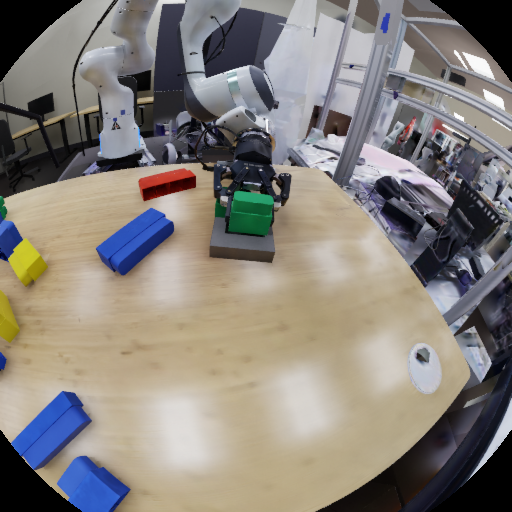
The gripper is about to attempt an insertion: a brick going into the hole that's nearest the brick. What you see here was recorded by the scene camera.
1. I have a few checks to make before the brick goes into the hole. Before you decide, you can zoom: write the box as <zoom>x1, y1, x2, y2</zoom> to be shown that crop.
<zoom>190, 160, 290, 260</zoom>
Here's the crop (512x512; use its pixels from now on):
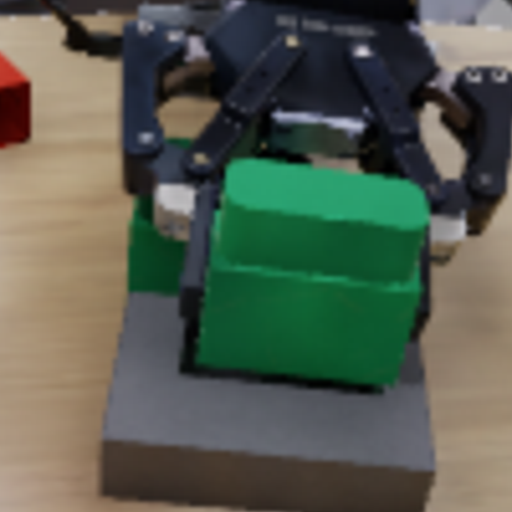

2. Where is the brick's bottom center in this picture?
(296, 344)

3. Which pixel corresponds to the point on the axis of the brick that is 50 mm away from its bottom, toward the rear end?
(322, 214)

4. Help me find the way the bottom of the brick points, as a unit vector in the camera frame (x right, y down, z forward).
[-0.17, 0.68, 0.71]

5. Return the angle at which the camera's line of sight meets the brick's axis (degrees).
52 degrees

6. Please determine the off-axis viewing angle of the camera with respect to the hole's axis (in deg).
51 degrees

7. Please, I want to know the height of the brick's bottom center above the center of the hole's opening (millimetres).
3.2 mm

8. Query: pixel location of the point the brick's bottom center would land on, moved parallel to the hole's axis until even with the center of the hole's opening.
(295, 352)

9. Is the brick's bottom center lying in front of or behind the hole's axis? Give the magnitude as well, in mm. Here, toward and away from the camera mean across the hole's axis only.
Hard to tell from this view: probably between 6.0 mm in front and 5.0 mm behind. A closer look or another angle would help.

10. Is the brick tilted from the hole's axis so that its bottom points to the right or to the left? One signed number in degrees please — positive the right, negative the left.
-1

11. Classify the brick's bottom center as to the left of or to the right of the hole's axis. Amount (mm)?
right, 4.1 mm

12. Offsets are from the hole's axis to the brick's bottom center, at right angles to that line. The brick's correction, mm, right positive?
-4.1 mm
